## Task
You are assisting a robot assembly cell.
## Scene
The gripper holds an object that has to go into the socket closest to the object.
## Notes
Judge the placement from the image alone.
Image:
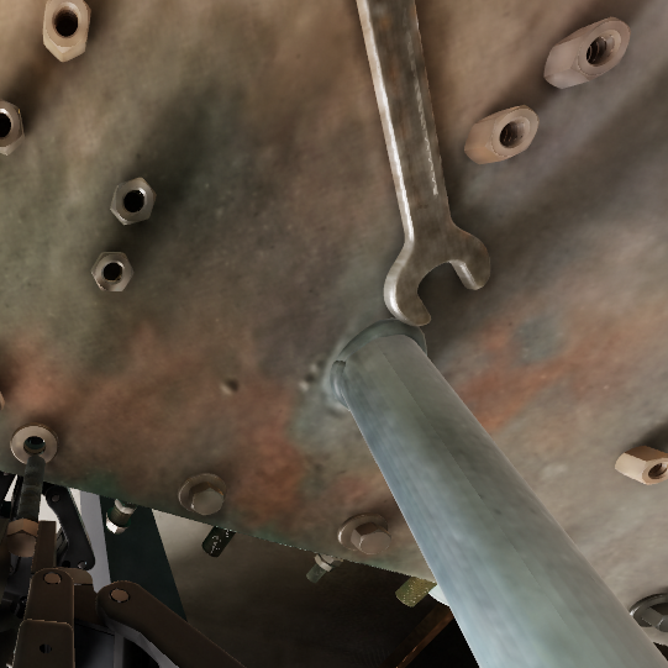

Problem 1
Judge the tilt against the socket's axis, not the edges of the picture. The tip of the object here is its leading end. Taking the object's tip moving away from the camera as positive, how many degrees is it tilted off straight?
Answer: -10°
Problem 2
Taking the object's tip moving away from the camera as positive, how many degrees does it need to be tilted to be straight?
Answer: 10°
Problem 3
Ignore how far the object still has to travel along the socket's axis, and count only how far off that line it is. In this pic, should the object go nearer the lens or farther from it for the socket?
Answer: Nearer
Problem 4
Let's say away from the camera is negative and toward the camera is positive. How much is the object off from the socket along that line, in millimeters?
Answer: -7 mm
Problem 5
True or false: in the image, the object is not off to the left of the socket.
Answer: True
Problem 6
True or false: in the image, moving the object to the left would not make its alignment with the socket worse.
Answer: True
